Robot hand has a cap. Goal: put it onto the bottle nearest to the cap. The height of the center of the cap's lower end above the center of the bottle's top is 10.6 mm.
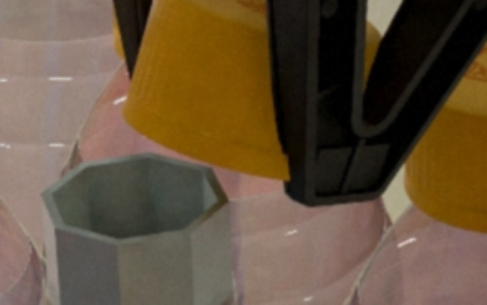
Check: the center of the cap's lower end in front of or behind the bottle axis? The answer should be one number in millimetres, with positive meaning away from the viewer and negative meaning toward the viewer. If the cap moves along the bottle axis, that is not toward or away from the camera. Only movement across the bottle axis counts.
-5.0
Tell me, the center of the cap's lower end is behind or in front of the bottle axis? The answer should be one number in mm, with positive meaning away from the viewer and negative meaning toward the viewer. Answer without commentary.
-5.0
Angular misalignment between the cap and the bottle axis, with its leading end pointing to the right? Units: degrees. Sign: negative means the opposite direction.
-17
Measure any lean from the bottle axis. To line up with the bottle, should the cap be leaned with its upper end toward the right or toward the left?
Its upper end should be leaned toward the left.
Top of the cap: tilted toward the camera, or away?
Away
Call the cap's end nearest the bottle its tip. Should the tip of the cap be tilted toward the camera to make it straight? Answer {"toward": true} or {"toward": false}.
{"toward": false}
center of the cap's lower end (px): [236, 139]
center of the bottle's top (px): [134, 196]
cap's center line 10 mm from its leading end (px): [255, 68]
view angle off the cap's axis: 76 degrees
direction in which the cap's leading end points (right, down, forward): [-0.23, 0.94, 0.27]
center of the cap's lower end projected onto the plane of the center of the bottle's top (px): [239, 209]
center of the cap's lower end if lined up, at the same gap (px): [129, 128]
